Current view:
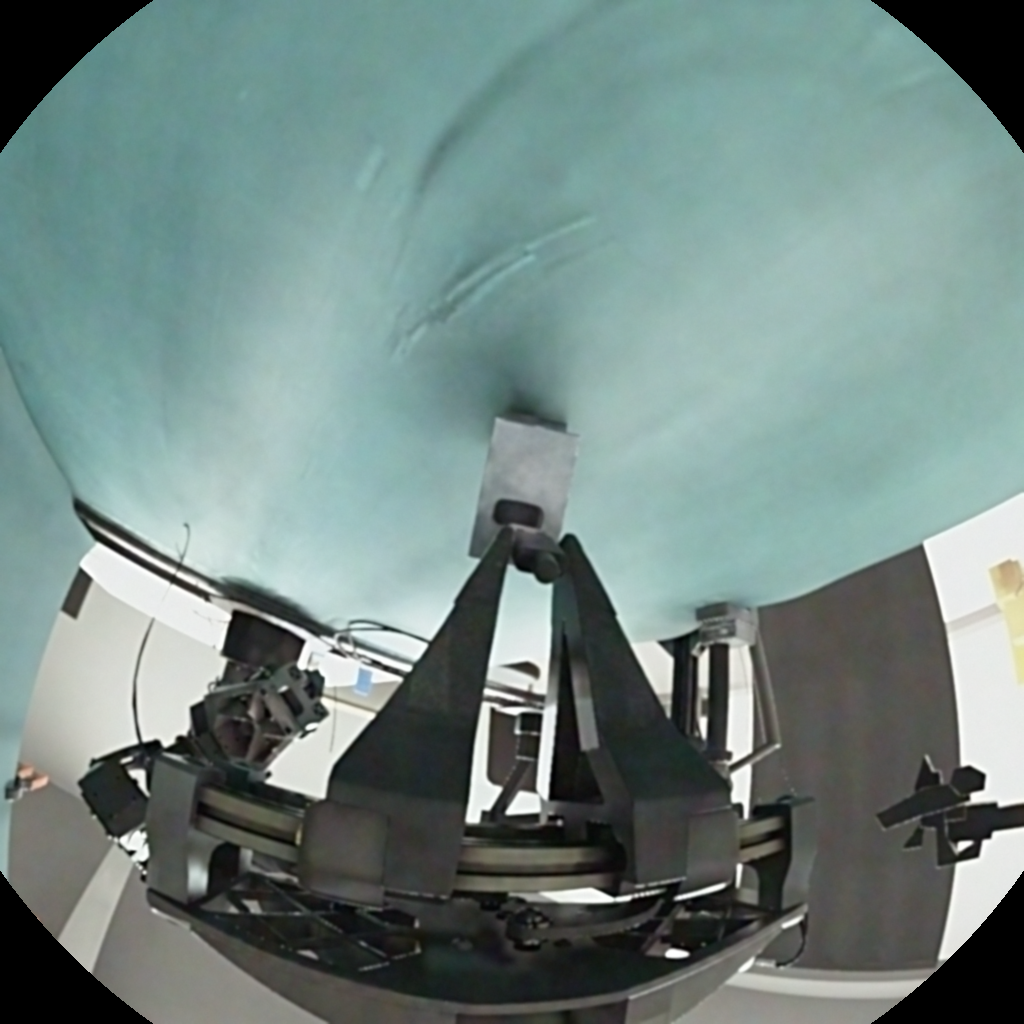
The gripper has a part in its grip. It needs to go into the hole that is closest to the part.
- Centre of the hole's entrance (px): [517, 516]
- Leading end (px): [525, 533]
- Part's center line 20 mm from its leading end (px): [535, 552]
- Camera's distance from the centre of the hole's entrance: 14.3 cm
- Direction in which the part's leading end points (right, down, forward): [-0.11, -0.21, 0.97]
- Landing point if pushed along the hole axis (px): [525, 532]
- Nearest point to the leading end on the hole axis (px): [518, 516]
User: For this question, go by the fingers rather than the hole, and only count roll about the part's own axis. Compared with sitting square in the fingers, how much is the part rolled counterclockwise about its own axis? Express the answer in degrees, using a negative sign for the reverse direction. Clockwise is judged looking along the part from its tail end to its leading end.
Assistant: -1.4
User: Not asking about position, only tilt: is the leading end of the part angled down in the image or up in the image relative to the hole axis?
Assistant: Up
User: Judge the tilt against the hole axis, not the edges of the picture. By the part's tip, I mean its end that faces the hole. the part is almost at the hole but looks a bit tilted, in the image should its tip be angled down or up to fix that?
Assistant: its tip should be angled down.
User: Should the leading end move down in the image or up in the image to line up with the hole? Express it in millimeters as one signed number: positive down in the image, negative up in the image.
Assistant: -5.6
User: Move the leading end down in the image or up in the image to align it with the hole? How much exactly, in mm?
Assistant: 5.6 mm up
